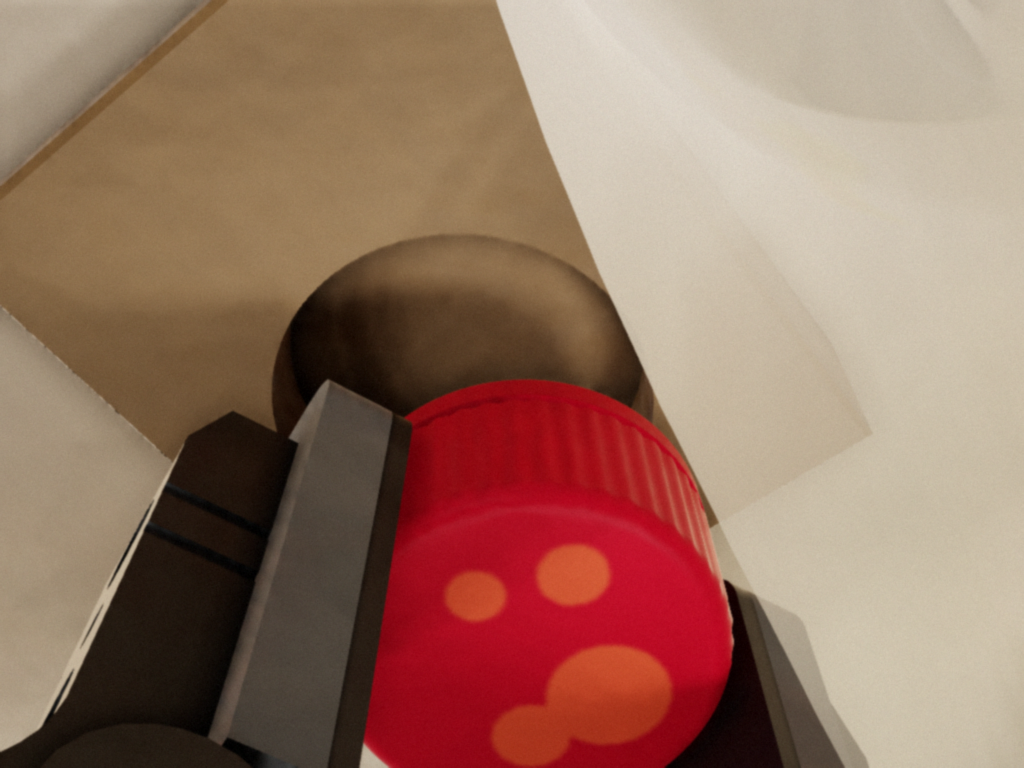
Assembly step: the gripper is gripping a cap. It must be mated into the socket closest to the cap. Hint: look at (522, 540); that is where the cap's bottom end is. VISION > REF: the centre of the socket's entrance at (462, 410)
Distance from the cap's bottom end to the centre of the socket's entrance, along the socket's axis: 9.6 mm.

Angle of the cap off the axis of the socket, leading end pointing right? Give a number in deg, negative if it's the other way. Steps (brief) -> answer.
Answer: Leading end at (522, 540)
10 mm back along its center line: (526, 616)
If it were straight, that would be at (522, 624)
The difference has a component of 3.3 px right
At about 13.57 px/mm, that's 3.3 / 13.57 = 0.2 mm
Its tail end leans asin(0.2 / 10) = 1° that way, so its leading end points left
Final answer: -1

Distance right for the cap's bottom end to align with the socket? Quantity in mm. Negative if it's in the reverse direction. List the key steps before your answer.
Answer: Leading end at (522, 540), socket at (462, 410)
Gap along the axis ≈ 9.6 mm
Pushed straight in, it lands at (522, 473)
Its miss has a component of 62.7 px right
Scale that way ≈ 11.58 px/mm
Offset = 62.7 / 11.58 = 5.4 mm
Final answer: -5.4

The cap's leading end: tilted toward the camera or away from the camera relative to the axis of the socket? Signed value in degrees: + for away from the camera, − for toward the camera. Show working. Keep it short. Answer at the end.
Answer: Leading end at (522, 540)
10 mm back along its center line: (526, 616)
If it were straight, that would be at (522, 624)
The difference has a component of 7.4 px toward the camera
At about 10.4 px/mm, that's 7.4 / 10.4 = 0.7 mm
Its tail end leans asin(0.7 / 10) = 4° that way, so its leading end points away from the camera
Final answer: 4

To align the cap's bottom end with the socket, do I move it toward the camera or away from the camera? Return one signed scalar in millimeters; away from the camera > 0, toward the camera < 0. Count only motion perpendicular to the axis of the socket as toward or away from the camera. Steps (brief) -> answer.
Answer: Leading end at (522, 540), socket at (462, 410)
Gap along the axis ≈ 9.6 mm
Pushed straight in, it lands at (522, 473)
Its miss has a component of 61.3 px away from the camera
Scale that way ≈ 9.72 px/mm
Offset = 61.3 / 9.72 = 6.3 mm
Final answer: -6.3

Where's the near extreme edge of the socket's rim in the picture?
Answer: (467, 233)

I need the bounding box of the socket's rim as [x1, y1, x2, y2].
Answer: [272, 234, 653, 560]

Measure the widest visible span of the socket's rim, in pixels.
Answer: 382 px

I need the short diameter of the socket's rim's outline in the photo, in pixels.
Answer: 324 px

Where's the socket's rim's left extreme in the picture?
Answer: (271, 402)

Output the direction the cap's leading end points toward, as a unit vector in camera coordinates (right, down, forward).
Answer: [-0.02, -0.44, 0.90]
